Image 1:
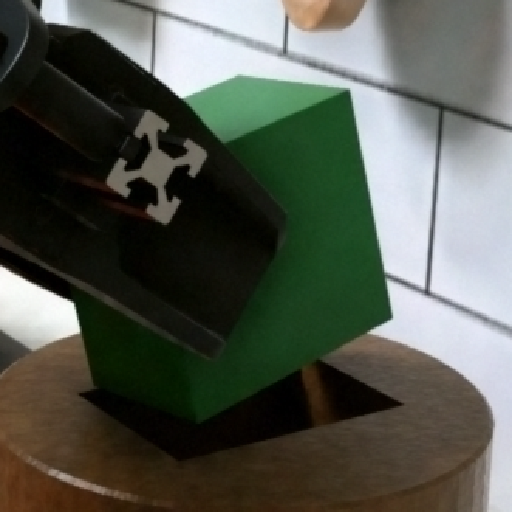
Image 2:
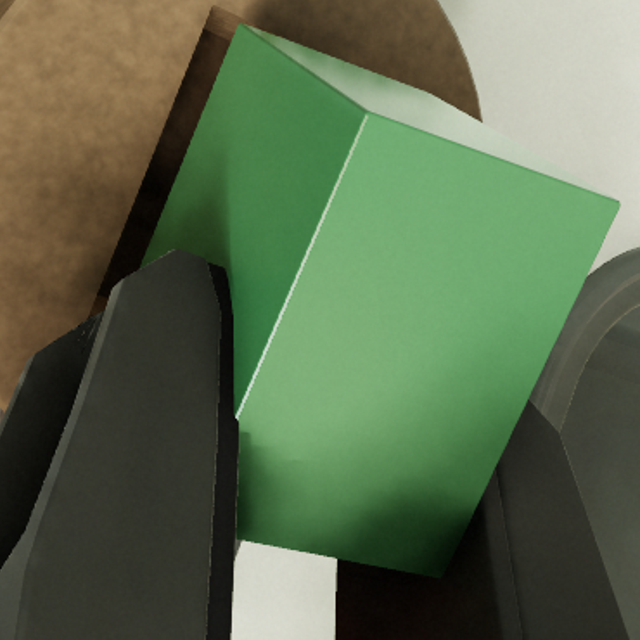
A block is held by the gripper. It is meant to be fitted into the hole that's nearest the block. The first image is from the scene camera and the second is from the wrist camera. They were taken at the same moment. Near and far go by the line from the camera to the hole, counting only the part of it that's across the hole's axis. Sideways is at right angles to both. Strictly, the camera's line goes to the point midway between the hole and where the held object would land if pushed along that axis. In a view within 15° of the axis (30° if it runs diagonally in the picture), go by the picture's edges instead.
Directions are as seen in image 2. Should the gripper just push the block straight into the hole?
No. Swing the block's tail end 13° toward the top of the picture and 6° to the far side, pivoting on its leading end. Turn it 4° clockwise, as seen from its tail end. Then push it straight in.
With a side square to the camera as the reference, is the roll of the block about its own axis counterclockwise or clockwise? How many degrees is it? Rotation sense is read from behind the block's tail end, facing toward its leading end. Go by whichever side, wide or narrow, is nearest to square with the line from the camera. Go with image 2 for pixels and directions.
Counterclockwise, 29°
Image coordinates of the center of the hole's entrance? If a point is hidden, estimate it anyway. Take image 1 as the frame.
(241, 399)
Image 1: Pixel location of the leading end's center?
(244, 352)
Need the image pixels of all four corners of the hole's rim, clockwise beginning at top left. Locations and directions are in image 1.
(76, 393), (294, 346), (405, 405), (179, 461)
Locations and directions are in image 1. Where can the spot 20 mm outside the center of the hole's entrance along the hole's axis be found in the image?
(246, 273)
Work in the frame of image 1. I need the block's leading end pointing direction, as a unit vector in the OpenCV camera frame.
[0.19, 0.94, 0.29]
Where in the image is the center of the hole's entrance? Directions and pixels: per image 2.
(247, 199)
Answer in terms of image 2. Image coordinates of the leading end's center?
(275, 208)
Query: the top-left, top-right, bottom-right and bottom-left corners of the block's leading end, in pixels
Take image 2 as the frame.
(238, 21), (431, 93), (308, 374), (115, 325)
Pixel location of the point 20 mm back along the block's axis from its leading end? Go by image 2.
(336, 280)
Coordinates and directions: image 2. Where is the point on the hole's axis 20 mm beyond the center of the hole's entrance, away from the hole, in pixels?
(332, 234)
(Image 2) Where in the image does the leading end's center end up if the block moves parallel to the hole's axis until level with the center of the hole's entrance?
(247, 196)
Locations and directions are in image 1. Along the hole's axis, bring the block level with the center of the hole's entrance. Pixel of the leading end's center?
(242, 398)
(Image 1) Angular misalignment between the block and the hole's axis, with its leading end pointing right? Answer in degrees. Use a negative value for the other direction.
13
